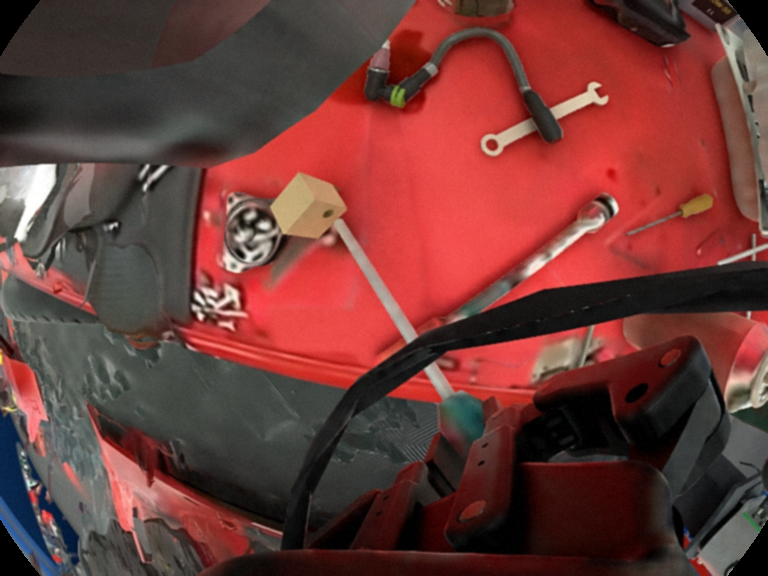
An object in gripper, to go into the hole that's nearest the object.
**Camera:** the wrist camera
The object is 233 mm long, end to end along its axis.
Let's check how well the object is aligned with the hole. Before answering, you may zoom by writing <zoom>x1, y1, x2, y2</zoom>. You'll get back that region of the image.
<zoom>270, 180, 370, 280</zoom>
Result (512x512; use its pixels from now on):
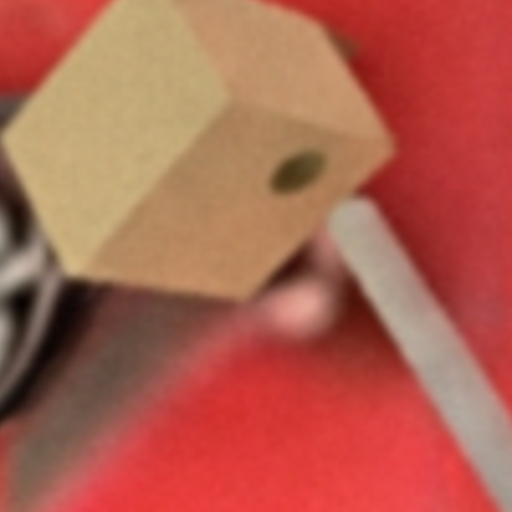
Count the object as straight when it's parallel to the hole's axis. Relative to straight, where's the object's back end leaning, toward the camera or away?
It's leaning toward the camera.
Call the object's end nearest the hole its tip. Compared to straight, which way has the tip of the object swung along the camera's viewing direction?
Away from the camera
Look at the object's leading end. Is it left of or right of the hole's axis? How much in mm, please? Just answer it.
right, 3 mm
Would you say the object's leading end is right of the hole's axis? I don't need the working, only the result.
yes
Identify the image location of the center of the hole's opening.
[298, 172]
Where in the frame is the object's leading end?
[348, 214]
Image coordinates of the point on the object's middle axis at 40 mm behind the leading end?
[478, 422]
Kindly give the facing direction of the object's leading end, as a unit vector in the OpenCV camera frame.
[-0.47, -0.74, 0.49]
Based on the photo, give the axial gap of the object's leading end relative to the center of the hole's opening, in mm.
10 mm
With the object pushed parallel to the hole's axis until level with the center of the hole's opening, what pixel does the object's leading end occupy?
[316, 161]
